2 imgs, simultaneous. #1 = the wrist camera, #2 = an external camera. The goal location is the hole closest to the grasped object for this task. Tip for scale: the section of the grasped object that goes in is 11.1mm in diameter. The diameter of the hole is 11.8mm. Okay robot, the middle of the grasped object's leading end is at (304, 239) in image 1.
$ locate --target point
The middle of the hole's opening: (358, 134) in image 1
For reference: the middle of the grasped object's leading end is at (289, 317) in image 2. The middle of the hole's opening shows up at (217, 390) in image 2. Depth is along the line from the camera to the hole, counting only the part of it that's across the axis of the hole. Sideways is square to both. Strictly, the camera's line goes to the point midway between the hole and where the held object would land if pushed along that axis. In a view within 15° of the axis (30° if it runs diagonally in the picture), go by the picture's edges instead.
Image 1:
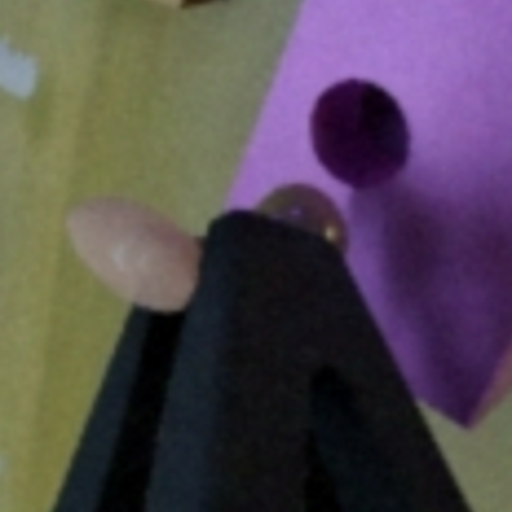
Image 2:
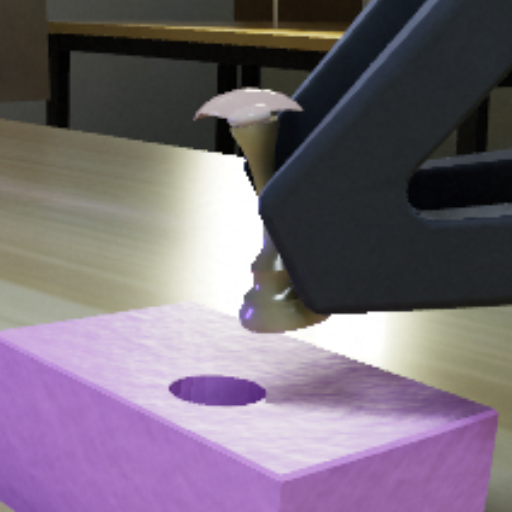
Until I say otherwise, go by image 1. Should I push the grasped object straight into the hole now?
Not yet. Tilt the grasped object's tail end 13 degrees down in the image, pivoting on its leading end. Move the grasped object 7.2 mm up in the image and 4.8 mm towards the camera. Then slide it straight in.
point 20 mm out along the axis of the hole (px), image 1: (256, 179)
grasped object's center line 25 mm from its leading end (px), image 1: (129, 255)
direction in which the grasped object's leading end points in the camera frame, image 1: [0.59, 0.03, 0.81]
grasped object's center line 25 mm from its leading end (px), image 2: (249, 100)
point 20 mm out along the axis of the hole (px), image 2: (227, 224)
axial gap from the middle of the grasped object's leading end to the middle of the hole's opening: 10.5 mm
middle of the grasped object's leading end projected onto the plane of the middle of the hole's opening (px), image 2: (281, 405)
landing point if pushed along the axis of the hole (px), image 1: (354, 212)
